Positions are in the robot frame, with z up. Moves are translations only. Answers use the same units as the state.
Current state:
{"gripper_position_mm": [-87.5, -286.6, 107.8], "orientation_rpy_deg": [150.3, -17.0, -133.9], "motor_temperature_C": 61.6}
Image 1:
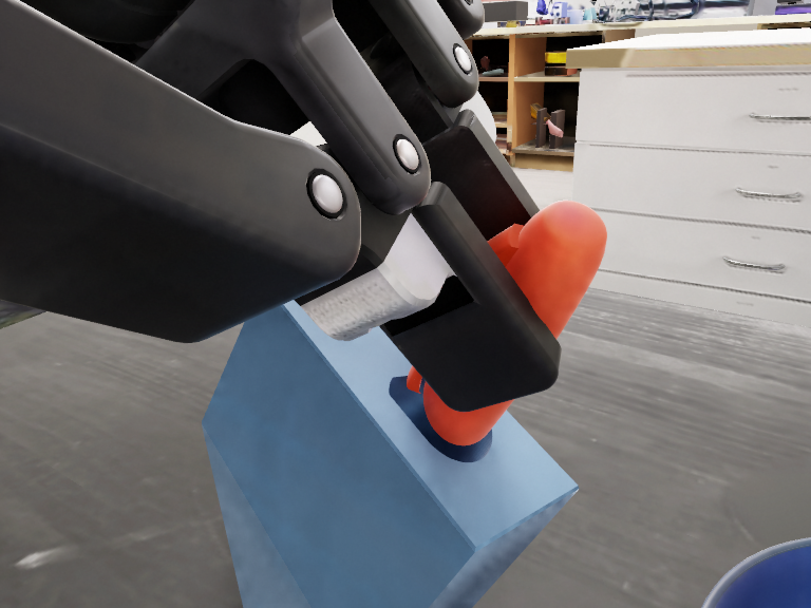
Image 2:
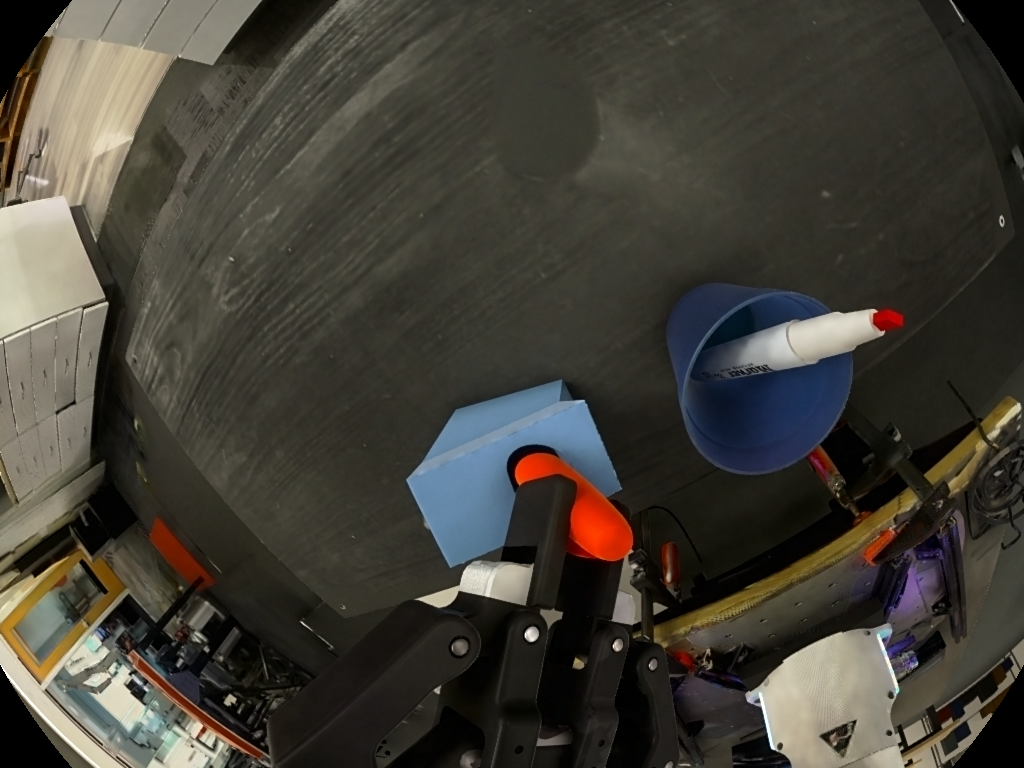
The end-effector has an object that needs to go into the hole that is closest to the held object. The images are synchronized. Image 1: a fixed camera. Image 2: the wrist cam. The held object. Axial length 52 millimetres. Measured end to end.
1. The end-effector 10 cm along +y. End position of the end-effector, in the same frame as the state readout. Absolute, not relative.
[-87.5, -186.6, 107.8]
